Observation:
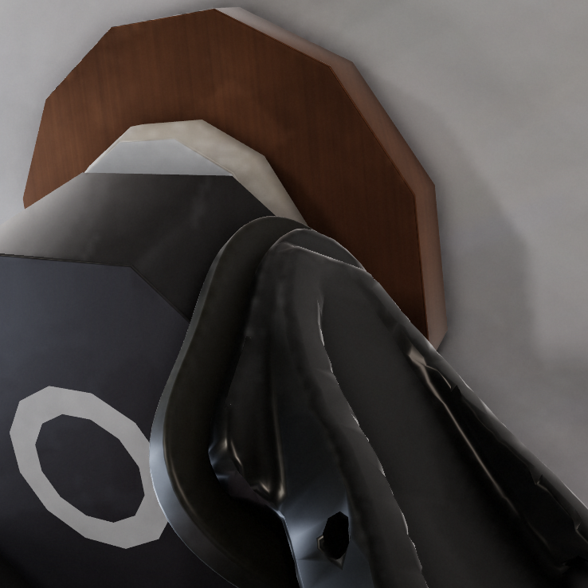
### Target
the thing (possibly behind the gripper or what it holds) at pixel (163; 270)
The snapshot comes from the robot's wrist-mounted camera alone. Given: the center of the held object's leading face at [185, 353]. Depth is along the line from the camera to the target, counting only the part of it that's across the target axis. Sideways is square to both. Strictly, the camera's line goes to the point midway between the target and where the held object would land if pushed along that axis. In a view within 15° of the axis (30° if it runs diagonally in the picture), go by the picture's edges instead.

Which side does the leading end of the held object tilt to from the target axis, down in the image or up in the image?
up
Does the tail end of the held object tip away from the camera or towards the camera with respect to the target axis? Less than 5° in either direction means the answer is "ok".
ok
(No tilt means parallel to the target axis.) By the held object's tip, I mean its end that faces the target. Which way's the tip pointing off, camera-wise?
Away from the camera.
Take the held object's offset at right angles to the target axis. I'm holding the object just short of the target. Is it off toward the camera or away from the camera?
It's off toward the camera.
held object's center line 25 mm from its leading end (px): [100, 454]
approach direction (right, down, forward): [0.60, -0.18, 0.78]
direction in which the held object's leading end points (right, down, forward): [0.45, -0.36, 0.82]
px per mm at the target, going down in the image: 6.0
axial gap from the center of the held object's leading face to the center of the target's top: 7.6 mm
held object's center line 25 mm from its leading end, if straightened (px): [71, 418]
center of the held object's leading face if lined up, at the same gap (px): [134, 283]
